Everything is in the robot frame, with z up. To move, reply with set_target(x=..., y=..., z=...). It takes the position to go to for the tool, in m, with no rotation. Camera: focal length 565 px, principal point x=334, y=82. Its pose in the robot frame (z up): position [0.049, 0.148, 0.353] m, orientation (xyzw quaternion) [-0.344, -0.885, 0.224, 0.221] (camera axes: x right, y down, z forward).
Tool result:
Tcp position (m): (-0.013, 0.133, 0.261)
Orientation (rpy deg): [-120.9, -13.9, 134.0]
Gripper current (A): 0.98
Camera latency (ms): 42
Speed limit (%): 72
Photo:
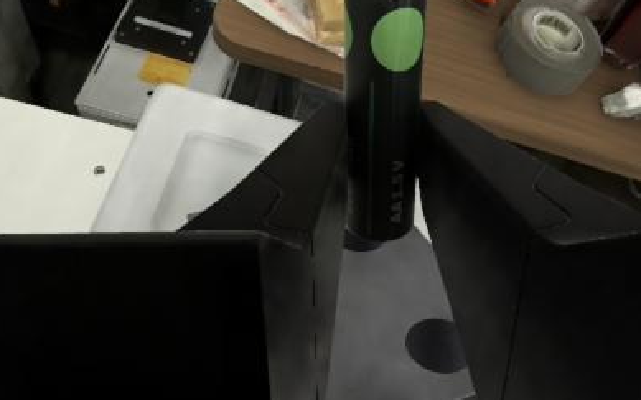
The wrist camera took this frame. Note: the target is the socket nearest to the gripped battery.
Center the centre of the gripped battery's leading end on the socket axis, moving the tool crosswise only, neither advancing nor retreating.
set_target(x=-0.020, y=0.144, z=0.266)
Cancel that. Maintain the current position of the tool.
set_target(x=-0.013, y=0.133, z=0.261)
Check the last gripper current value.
0.98 A
